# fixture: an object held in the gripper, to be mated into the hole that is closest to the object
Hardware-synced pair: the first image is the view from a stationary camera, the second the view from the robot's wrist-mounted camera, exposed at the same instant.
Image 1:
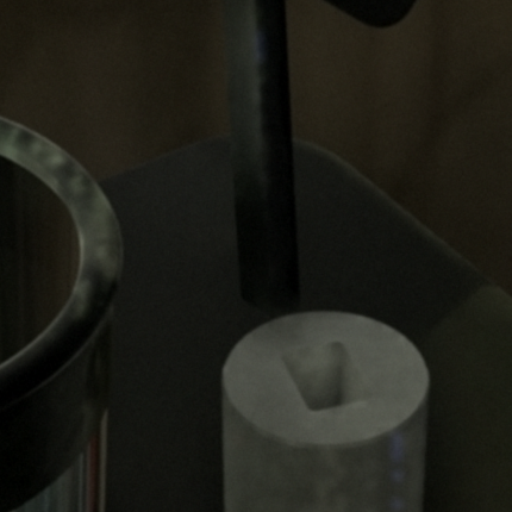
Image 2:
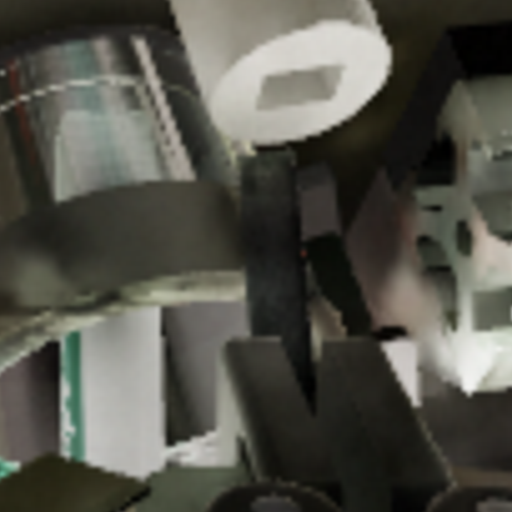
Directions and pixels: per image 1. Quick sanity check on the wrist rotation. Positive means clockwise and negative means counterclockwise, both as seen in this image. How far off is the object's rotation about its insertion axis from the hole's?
-13.1°

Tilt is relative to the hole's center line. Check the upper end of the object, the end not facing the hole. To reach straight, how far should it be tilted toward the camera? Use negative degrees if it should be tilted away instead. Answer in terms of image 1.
13.6°

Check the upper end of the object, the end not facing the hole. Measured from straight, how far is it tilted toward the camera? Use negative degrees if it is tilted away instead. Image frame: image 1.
-13.6°

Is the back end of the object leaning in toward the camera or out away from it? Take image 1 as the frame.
away

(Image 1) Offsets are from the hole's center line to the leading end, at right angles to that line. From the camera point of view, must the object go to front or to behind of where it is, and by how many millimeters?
To front, 4 mm

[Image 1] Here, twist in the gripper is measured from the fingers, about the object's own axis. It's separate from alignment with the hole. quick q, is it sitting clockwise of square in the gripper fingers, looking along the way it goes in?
no

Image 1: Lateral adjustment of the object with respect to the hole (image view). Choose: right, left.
Right

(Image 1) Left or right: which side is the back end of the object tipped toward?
Left

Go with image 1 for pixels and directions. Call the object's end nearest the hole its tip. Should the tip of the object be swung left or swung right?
It should be swung left.

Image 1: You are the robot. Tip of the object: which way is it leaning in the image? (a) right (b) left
a
